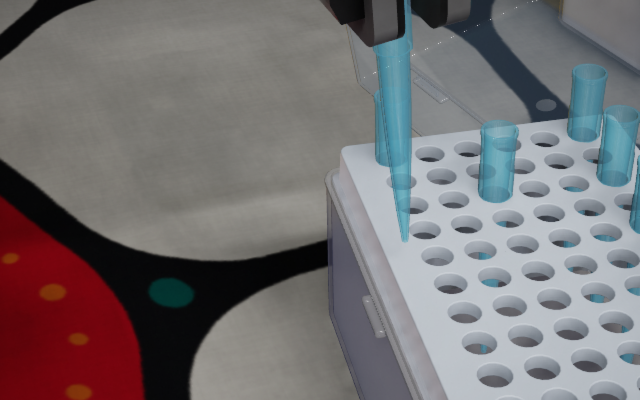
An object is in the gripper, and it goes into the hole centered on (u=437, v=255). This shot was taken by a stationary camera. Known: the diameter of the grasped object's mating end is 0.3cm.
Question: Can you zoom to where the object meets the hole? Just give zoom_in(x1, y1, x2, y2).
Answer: zoom_in(320, 90, 520, 290)
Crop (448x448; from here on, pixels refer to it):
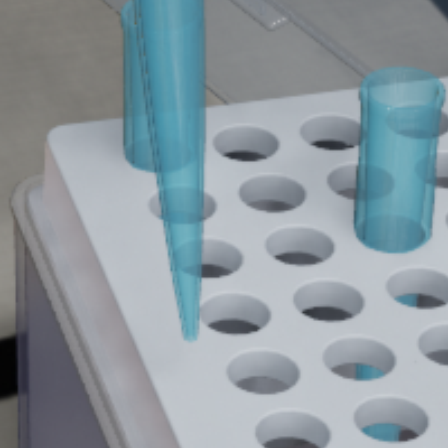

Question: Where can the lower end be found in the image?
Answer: (190, 337)

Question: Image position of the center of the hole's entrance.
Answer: (263, 370)

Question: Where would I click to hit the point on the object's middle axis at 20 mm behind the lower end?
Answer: (180, 181)

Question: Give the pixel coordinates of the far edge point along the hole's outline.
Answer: (263, 349)

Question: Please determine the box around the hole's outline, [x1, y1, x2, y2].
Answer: [227, 348, 299, 392]

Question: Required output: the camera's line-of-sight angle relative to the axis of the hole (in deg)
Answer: 52

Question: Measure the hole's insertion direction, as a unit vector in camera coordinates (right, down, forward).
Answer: [0.00, 0.81, 0.58]

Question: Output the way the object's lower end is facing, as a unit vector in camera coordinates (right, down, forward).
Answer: [0.09, 0.79, 0.61]

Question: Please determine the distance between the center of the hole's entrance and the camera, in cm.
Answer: 33.0 cm

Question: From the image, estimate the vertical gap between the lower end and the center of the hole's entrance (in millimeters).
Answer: 7.3

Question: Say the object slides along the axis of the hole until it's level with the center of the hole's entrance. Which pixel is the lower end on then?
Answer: (188, 393)

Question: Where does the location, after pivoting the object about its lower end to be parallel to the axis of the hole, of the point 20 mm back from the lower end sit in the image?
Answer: (198, 176)

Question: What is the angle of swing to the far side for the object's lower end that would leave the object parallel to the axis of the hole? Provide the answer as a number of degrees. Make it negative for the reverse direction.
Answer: -2

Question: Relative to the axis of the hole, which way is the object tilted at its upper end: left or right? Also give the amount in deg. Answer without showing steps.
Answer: 5 degrees left

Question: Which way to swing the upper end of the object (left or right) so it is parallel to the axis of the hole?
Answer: Right

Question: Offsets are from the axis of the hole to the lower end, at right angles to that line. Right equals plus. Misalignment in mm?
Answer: -7.7 mm

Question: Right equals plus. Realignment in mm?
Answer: 7.7 mm

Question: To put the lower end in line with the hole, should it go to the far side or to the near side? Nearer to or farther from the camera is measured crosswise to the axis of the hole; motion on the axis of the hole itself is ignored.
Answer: Far side

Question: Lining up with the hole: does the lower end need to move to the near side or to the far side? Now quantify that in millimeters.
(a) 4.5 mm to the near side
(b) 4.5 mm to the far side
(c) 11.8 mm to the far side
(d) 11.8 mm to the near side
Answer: b
